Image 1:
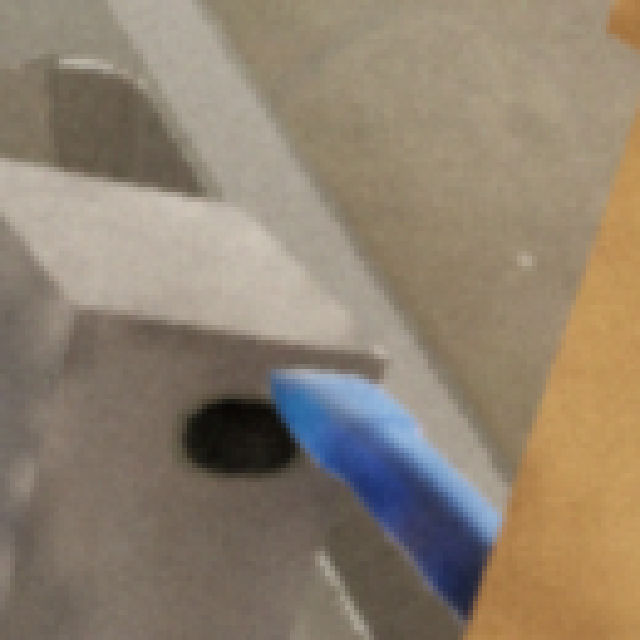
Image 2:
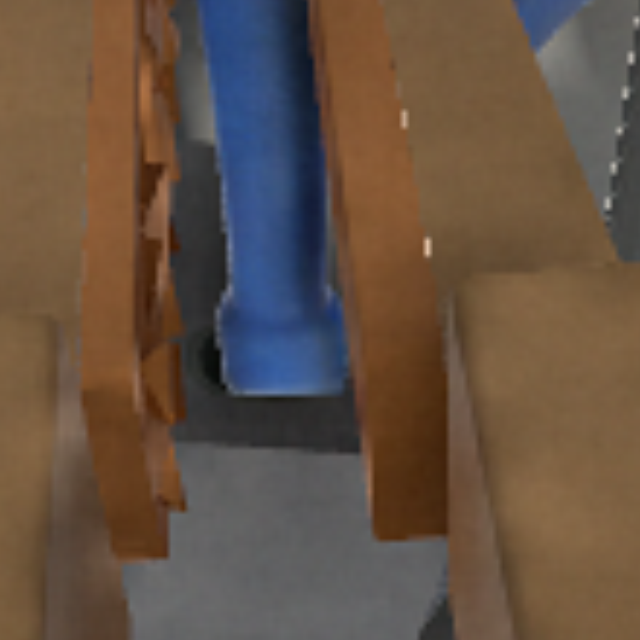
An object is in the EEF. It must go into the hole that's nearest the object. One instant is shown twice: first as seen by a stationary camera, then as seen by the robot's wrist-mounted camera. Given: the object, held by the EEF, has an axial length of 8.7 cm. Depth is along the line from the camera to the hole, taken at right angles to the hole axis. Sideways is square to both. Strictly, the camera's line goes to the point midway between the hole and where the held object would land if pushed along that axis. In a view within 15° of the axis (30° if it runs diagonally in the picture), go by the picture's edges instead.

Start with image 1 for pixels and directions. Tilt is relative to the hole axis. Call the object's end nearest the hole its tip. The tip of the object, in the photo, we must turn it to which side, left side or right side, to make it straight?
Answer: right

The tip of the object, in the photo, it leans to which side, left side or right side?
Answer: left

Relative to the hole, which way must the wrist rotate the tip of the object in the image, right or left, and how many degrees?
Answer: Right, 2 degrees

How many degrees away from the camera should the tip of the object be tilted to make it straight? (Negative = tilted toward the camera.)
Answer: 13°

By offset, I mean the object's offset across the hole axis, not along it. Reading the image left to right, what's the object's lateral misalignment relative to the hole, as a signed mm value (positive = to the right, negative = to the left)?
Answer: +6 mm

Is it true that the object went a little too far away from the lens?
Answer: No

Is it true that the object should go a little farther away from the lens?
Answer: Yes

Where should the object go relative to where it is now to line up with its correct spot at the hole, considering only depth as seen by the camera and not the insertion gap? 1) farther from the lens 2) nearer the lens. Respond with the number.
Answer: 1
